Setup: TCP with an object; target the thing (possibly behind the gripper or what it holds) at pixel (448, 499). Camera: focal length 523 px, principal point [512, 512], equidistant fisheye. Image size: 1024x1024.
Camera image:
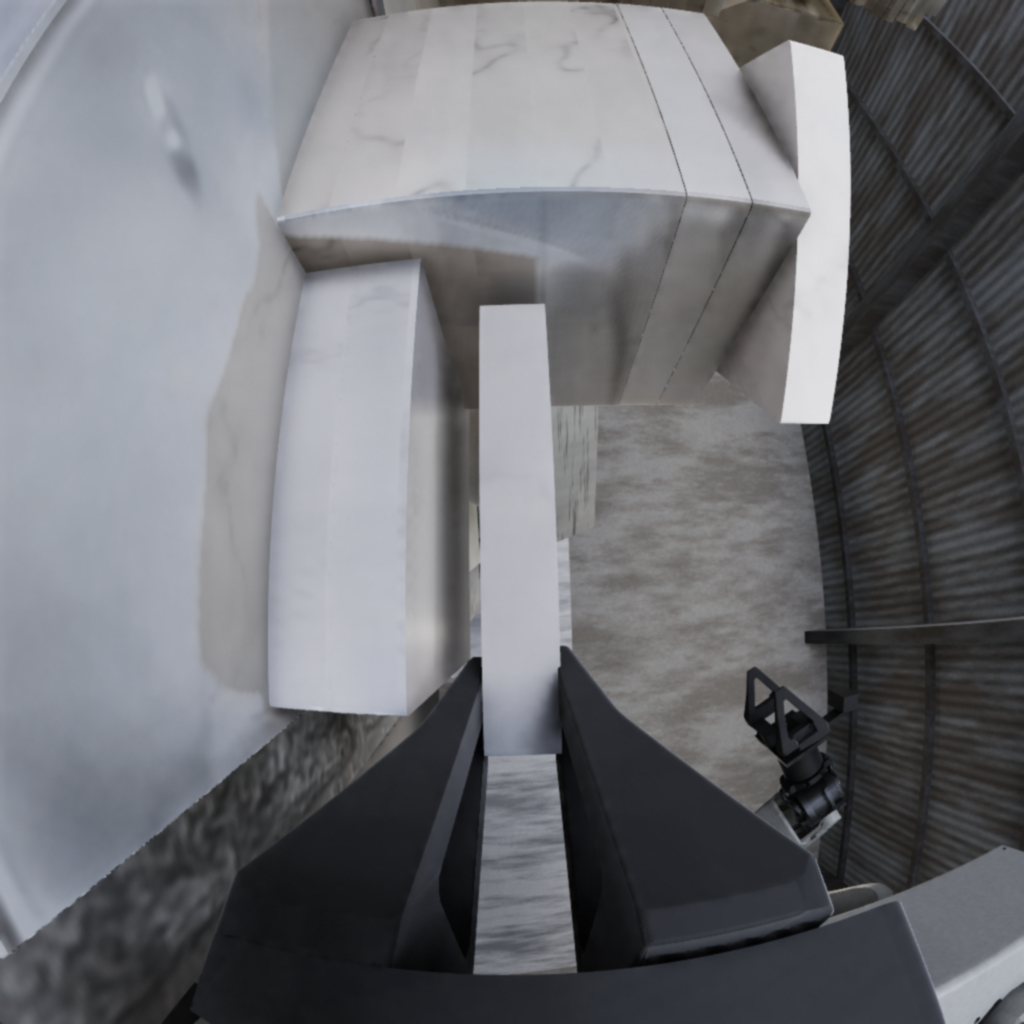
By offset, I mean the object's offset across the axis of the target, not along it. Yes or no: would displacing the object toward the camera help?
Yes

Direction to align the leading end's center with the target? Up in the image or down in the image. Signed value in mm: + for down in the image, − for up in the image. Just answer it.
-11.2

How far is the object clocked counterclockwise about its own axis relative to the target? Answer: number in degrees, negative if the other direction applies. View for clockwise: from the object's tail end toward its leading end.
-1

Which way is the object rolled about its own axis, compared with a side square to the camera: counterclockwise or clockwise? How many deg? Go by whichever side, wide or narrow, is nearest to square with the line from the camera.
Clockwise, 8°

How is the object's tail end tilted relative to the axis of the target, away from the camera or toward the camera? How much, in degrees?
Away, 1°

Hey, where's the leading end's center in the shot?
[494, 537]

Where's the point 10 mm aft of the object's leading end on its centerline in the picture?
[528, 536]

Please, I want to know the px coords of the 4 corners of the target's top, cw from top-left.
[419, 235], [469, 400], [472, 661], [408, 719]

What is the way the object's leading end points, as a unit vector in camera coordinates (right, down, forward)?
[-1.00, 0.03, 0.02]

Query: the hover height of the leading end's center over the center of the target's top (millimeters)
12.1 mm

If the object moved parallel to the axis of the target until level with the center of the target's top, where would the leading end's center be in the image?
[452, 538]
